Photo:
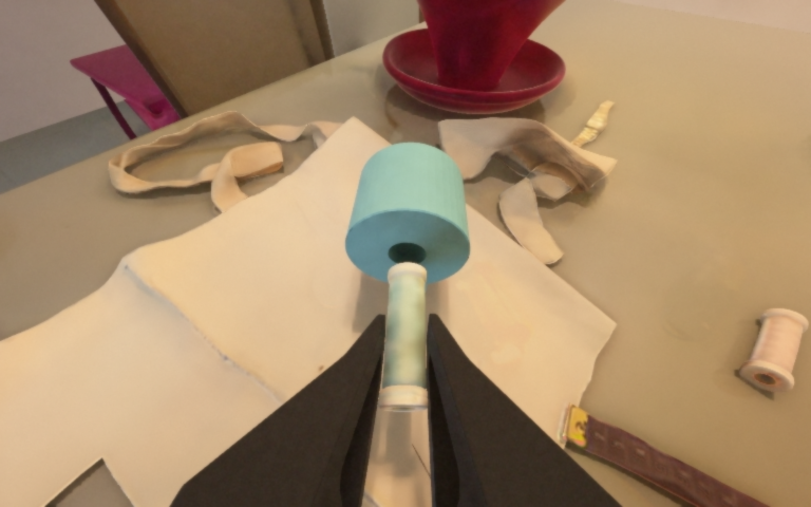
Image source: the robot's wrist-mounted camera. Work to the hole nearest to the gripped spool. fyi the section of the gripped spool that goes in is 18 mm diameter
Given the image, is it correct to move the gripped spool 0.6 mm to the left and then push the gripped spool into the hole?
Yes. It's already straight, so go ahead.
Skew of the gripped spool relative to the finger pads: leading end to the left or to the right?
Left
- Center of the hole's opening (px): (407, 254)
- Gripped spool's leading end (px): (407, 271)
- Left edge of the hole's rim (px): (387, 253)
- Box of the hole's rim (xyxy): [388, 242, 426, 265]
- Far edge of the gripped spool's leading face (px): (406, 281)
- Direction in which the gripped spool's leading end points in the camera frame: [0.03, -0.81, 0.58]
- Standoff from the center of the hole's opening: 10.3 mm
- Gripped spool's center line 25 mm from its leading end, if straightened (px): (404, 321)
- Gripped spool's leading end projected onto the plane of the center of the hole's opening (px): (408, 254)
